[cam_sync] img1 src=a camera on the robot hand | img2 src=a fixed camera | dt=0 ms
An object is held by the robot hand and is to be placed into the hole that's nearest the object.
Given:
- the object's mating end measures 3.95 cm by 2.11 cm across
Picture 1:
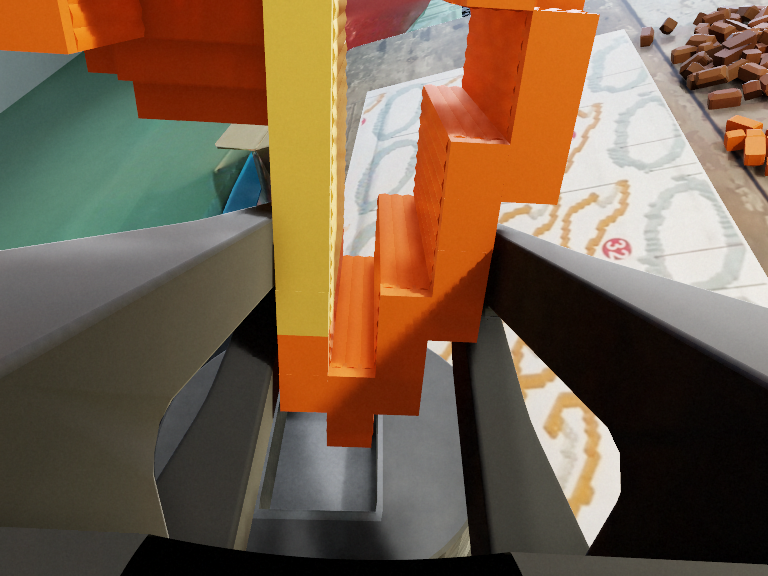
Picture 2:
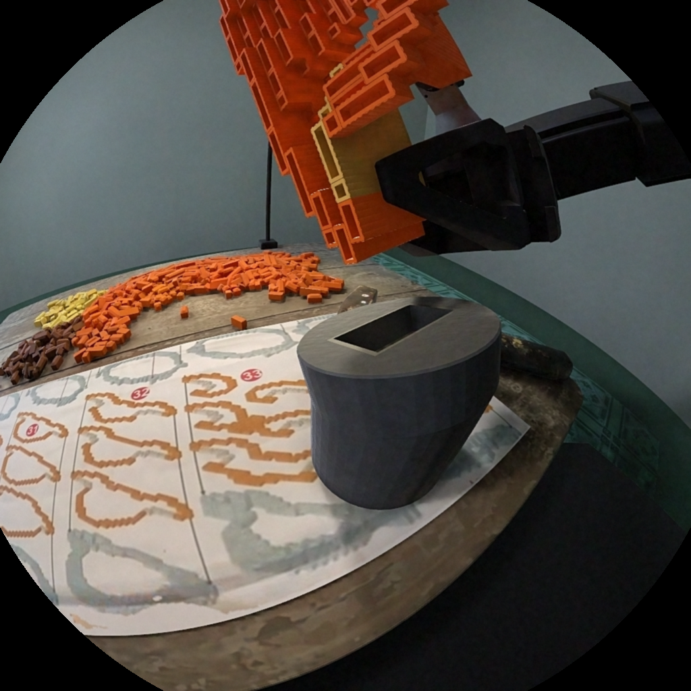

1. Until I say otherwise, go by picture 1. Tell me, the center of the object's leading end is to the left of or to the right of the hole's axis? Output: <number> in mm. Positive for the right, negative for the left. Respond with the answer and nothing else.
+5.5

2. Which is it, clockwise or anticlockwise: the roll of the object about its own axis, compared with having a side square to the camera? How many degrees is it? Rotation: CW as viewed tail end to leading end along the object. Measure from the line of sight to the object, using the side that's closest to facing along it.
clockwise, 0.5°

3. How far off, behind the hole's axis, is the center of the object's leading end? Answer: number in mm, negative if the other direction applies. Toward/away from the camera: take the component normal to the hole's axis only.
-9.1

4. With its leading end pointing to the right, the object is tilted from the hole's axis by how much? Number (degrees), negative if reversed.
-1.4

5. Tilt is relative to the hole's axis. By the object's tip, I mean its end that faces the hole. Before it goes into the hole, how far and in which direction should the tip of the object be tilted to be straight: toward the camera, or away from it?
7.3° away from the camera

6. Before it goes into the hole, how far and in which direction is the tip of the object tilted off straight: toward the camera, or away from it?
7.3° toward the camera
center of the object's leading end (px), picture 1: (353, 369)
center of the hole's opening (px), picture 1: (326, 425)
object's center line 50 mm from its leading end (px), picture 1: (364, 89)
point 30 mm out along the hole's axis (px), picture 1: (323, 325)
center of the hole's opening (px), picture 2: (396, 323)
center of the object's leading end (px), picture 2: (389, 248)
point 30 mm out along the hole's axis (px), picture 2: (383, 241)
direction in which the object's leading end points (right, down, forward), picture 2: [0.31, 0.85, 0.42]
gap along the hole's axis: 26.9 mm
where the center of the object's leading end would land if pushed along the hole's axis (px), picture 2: (400, 314)
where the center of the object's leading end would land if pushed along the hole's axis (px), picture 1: (351, 458)
